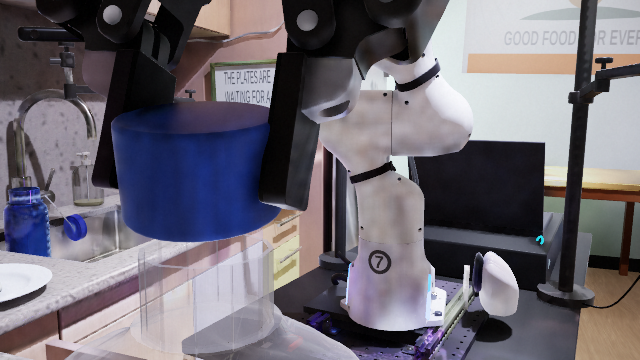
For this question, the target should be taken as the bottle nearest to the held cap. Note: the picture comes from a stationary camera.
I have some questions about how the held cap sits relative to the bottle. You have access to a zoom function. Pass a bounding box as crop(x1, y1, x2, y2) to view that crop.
crop(100, 20, 360, 280)
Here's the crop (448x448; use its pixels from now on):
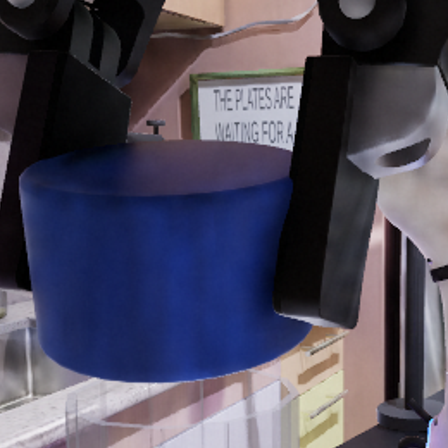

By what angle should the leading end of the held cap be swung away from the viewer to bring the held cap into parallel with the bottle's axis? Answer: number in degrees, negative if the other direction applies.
-11

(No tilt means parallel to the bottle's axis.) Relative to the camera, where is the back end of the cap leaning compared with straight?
Toward the camera

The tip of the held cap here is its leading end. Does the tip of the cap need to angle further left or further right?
Further left

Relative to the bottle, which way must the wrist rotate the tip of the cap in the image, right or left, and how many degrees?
Left, 3 degrees
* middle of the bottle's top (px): [184, 393]
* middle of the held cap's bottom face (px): [181, 327]
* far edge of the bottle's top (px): [183, 366]
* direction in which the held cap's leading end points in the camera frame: [-0.01, 0.94, 0.33]
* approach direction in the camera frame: [-0.01, 0.99, 0.14]
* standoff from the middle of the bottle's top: 11 mm
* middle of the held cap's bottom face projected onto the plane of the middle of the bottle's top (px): [182, 393]
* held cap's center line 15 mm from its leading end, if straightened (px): [178, 232]
